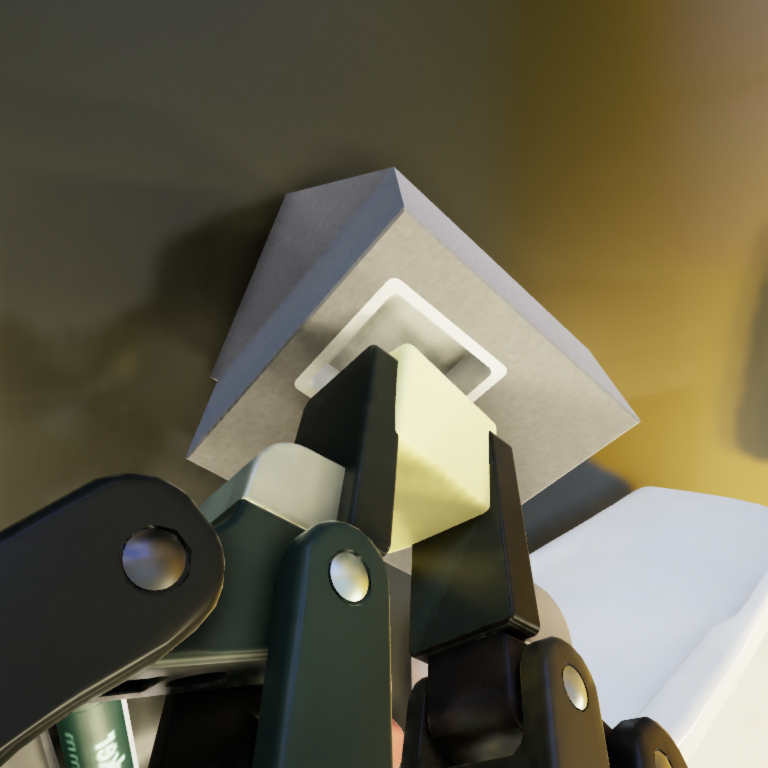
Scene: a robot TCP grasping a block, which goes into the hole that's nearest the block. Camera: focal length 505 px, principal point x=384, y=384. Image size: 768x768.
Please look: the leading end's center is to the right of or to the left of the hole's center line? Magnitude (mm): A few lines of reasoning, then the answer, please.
Leading end at x=402, y=411, hole at x=400, y=377
Gap along the axis ≈ 8.0 mm
Pushed straight in, it lands at x=400, y=389
Its miss has a component of 1.6 px left
Scale that way ≈ 4.64 px/mm
Offset = 1.6 / 4.64 = 0.3 mm
Final answer: Left, 0.3 mm

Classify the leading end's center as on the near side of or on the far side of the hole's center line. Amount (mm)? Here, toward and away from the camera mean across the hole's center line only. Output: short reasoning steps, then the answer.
Leading end at x=402, y=411, hole at x=400, y=377
Gap along the axis ≈ 8.0 mm
Pushed straight in, it lands at x=400, y=389
Its miss has a component of 11.0 px to the far side
Scale that way ≈ 3.82 px/mm
Offset = 11.0 / 3.82 = 2.9 mm
Final answer: Far side, 2.9 mm

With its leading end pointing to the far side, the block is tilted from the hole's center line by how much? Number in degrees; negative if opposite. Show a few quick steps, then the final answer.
If it were straight, the block would be seen about 38° from end-on
It's seen about 48° from end-on
Its rear end leans 48 - 38 = 10° to the far side, so its leading end points to the near side
Final answer: -10

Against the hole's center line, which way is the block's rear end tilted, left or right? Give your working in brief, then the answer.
Leading end at x=402, y=411
10 mm back along its center line: x=397, y=450
If it were straight, that would be at x=406, y=444
The difference has a component of 9.8 px left
At about 5.29 px/mm, that's 9.8 / 5.29 = 1.9 mm
Its rear end leans asin(1.9 / 10) = 11° that way, so its leading end points right
Final answer: Left

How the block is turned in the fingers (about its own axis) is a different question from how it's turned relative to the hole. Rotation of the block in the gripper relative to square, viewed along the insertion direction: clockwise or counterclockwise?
Clockwise

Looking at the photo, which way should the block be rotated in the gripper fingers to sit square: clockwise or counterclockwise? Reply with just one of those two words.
counterclockwise

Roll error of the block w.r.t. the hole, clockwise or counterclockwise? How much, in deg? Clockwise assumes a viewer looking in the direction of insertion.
Clockwise, 6 degrees

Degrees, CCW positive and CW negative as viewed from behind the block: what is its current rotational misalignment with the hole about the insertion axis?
-6°

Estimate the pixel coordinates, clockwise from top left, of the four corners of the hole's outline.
x=394, y=291, x=494, y=371, x=405, y=448, x=307, y=384

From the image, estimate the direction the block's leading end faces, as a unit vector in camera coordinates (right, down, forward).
[0.13, -0.70, 0.70]

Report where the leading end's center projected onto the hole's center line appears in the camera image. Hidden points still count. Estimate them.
x=403, y=400
